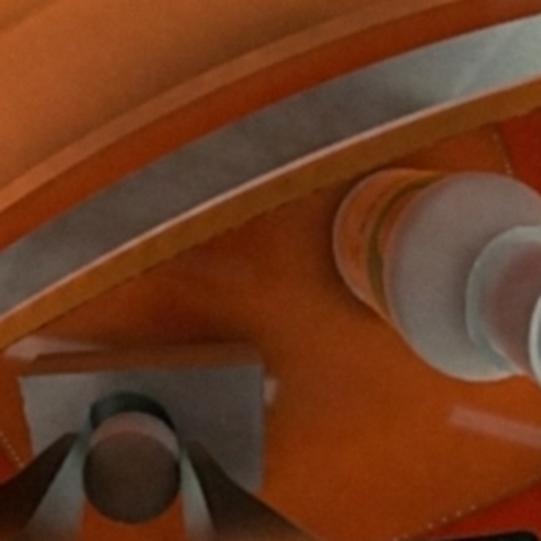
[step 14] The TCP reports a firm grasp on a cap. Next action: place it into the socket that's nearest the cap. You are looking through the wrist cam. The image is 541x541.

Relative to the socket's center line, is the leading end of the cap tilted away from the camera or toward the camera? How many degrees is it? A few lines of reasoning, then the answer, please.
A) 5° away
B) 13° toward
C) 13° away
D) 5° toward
Leading end at (133, 457)
20 mm back along its center line: (130, 480)
If it were straight, that would be at (123, 493)
The difference has a component of 13.6 px toward the camera
At about 3.07 px/mm, that's 13.6 / 3.07 = 4.4 mm
Its rear end leans asin(4.4 / 20) = 13° that way, so its leading end points away from the camera
Answer: C
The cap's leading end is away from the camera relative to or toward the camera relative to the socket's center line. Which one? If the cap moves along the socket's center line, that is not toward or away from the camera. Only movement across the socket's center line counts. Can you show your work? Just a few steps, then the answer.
Leading end at (133, 457), socket at (127, 434)
Gap along the axis ≈ 5.1 mm
Pushed straight in, it lands at (135, 449)
Its miss has a component of 11.7 px away from the camera
Scale that way ≈ 2.82 px/mm
Offset = 11.7 / 2.82 = 4.1 mm
Answer: Away
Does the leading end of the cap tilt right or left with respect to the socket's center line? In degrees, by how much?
2° left
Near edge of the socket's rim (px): (140, 393)
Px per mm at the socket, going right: 3.3
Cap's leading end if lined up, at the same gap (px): (125, 442)
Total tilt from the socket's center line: 13°
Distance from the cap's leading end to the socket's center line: 5.5 mm
